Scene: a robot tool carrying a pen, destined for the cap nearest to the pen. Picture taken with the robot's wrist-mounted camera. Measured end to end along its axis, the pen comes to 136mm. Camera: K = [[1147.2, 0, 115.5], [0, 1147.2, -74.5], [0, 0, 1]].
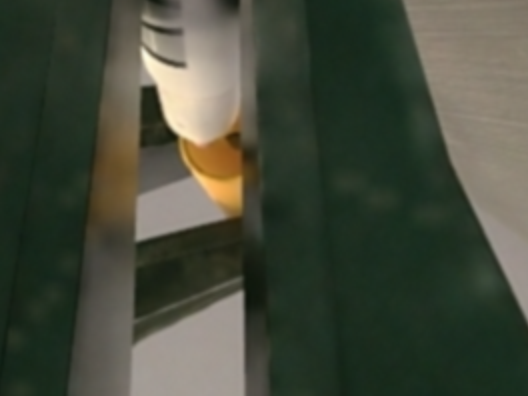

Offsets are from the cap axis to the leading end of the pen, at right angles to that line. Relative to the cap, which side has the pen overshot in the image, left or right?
Left
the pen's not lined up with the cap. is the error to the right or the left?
to the left
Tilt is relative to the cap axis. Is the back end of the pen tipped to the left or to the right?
right
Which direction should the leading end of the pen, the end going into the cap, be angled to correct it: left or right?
right
